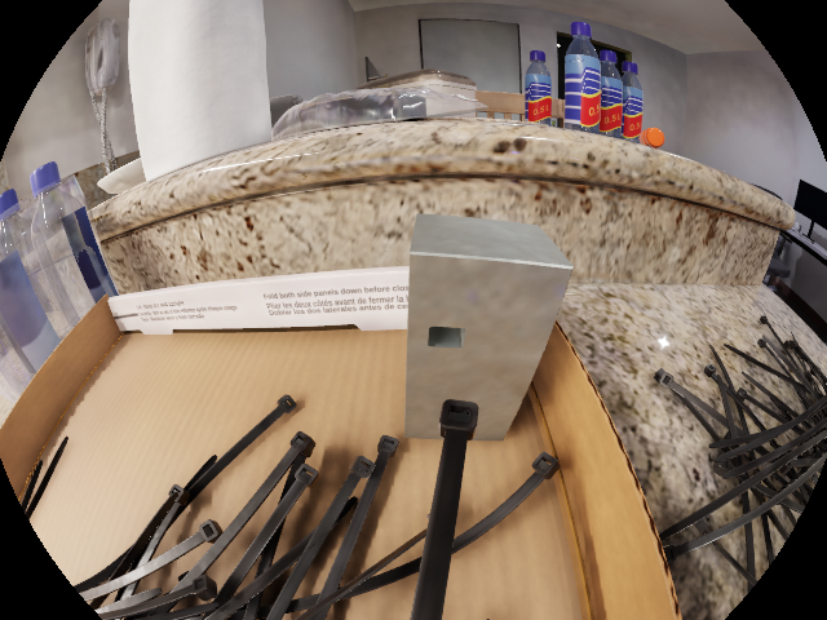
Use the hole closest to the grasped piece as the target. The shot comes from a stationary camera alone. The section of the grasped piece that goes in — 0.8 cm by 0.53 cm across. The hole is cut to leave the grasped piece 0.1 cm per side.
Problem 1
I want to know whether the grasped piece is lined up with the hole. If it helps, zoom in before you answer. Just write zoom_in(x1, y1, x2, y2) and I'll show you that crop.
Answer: zoom_in(260, 240, 600, 580)
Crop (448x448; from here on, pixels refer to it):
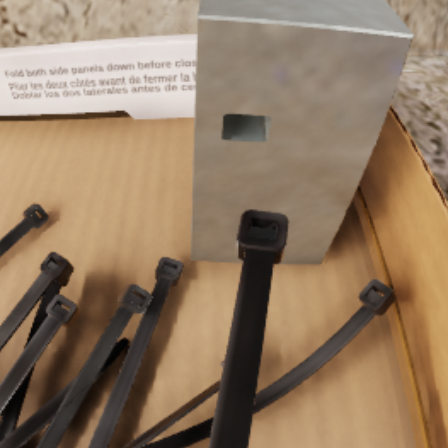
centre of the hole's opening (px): (246, 128)
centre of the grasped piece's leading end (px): (262, 216)
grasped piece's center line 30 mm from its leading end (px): (267, 404)
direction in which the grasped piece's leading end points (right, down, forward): [0.06, -0.57, 0.82]
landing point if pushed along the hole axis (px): (257, 120)

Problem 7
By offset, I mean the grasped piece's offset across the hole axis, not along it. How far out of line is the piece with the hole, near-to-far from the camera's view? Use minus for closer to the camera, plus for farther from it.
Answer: -2 mm

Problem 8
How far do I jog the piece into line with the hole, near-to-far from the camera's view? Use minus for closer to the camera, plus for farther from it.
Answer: +2 mm

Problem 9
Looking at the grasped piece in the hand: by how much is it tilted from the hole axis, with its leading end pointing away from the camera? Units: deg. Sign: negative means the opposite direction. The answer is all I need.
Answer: -0.1
